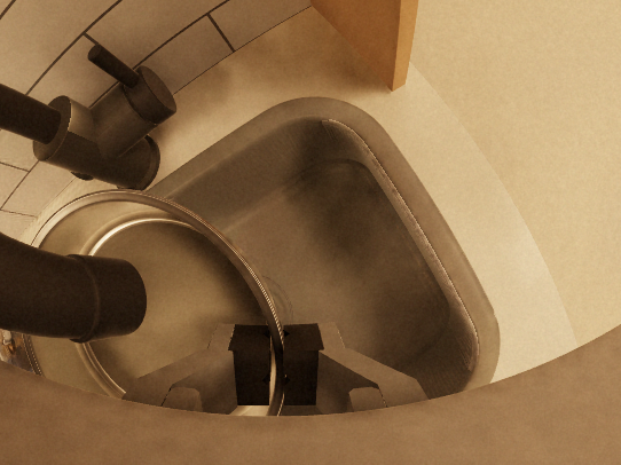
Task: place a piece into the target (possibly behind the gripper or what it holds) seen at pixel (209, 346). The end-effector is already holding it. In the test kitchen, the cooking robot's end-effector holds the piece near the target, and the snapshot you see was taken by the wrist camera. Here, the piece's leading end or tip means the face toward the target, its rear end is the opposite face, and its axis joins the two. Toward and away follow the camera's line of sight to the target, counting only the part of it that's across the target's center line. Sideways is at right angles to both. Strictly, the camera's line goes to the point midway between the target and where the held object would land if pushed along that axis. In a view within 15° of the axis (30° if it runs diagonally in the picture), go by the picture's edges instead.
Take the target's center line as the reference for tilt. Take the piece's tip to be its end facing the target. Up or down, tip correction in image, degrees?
Down 9°
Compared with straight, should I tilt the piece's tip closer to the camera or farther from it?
Closer to the camera.
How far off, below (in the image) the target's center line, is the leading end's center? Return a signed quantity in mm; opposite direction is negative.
-15.7
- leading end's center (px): (162, 326)
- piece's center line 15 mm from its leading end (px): (143, 339)
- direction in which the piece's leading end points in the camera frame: [0.10, 0.11, 0.99]
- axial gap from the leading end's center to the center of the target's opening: 38.5 mm
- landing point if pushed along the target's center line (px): (209, 311)
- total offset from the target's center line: 18.0 mm
